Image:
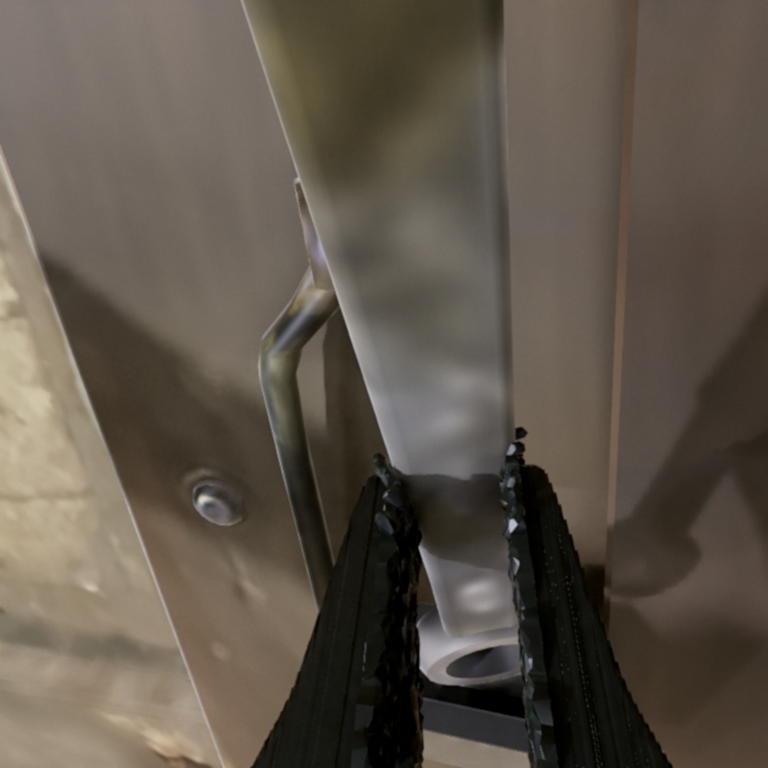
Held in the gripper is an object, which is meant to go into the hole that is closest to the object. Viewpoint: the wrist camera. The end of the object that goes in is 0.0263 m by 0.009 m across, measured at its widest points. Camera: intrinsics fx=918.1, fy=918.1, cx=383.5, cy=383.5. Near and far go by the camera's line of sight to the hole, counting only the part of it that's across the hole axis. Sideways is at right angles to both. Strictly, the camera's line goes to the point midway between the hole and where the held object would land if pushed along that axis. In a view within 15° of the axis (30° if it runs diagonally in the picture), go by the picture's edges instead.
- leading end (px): (489, 659)
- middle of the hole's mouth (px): (477, 684)
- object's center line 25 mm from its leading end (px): (481, 616)
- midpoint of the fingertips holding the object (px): (458, 475)
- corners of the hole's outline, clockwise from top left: (422, 650), (543, 674), (536, 721), (412, 695)
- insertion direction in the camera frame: [0.21, 0.52, 0.83]
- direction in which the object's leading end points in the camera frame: [0.15, 0.55, 0.82]
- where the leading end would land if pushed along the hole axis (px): (499, 683)
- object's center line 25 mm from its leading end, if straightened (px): (473, 619)
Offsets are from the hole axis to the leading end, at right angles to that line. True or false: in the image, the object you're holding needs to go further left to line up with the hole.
True
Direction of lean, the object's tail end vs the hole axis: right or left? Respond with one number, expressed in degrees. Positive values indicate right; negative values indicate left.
3.5
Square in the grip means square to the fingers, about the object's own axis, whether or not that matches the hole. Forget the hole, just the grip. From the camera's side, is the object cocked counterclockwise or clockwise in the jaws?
counterclockwise
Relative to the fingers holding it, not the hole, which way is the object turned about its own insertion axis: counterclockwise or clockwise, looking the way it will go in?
Counterclockwise
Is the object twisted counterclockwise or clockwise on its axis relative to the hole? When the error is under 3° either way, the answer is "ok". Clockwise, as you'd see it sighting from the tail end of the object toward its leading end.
counterclockwise
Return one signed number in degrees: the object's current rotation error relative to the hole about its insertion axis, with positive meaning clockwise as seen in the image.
-24.4
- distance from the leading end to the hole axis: 4.8 mm
